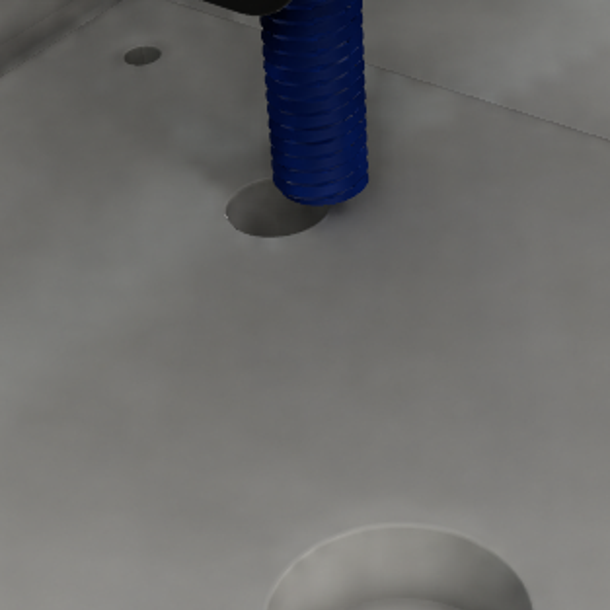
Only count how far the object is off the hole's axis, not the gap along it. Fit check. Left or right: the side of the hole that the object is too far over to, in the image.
Right
